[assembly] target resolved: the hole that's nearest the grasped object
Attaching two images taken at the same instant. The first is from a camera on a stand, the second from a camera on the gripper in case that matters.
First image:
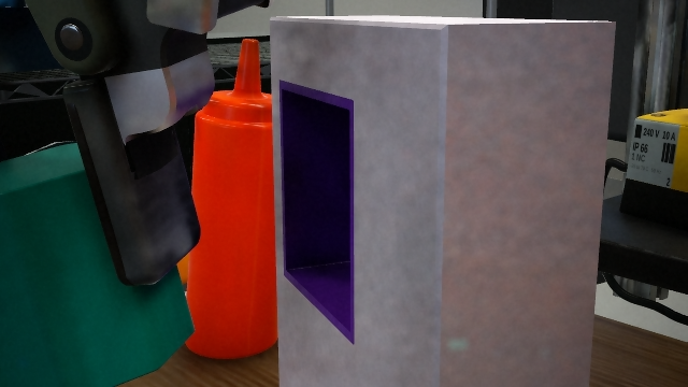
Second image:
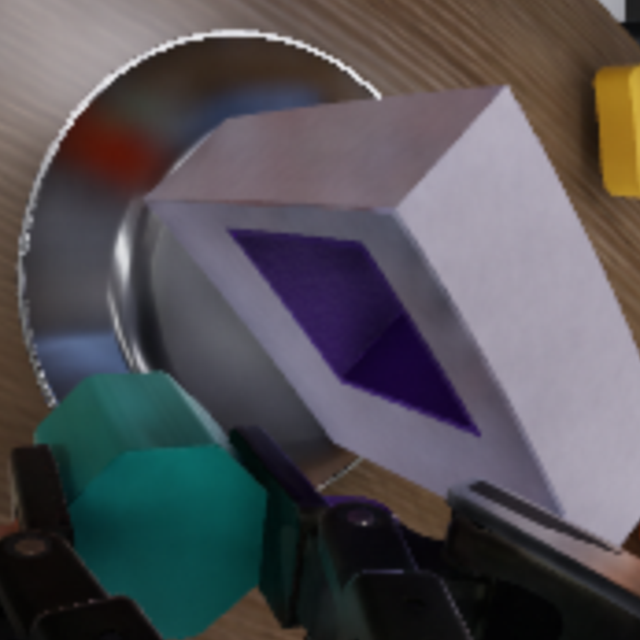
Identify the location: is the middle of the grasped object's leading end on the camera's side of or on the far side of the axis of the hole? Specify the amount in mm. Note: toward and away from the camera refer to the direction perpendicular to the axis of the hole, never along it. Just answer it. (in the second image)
far side, 2 mm

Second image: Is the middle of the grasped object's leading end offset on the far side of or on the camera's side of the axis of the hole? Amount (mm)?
far side, 2 mm

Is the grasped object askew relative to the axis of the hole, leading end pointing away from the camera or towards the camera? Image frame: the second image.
towards

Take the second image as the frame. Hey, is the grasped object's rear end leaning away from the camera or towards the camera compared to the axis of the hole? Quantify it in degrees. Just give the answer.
away, 12°

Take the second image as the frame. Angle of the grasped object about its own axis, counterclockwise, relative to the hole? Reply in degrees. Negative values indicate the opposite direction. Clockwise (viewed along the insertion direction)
2

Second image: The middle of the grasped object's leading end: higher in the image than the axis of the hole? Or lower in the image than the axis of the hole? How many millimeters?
higher, 4 mm

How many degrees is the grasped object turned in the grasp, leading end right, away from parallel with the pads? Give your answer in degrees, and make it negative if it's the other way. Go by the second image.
46
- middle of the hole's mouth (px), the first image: x=313, y=201
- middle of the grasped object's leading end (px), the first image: x=161, y=232
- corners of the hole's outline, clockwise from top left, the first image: x=281, y=89, x=349, y=109, x=350, y=332, x=286, y=270
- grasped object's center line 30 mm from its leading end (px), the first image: x=10, y=282
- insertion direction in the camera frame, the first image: [0.93, -0.09, 0.37]
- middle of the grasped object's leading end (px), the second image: x=215, y=429
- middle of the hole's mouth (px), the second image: x=349, y=324
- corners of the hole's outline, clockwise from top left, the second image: x=234, y=234, x=360, y=249, x=472, y=428, x=340, y=378
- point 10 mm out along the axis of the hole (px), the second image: x=315, y=360
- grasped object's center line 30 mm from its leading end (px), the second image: x=102, y=538
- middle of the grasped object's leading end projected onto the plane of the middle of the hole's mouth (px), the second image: x=330, y=310
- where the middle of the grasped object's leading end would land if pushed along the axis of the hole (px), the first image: x=309, y=216

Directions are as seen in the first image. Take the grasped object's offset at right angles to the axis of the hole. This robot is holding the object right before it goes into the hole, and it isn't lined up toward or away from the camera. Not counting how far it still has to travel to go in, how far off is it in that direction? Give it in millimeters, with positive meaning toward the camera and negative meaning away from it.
-4 mm
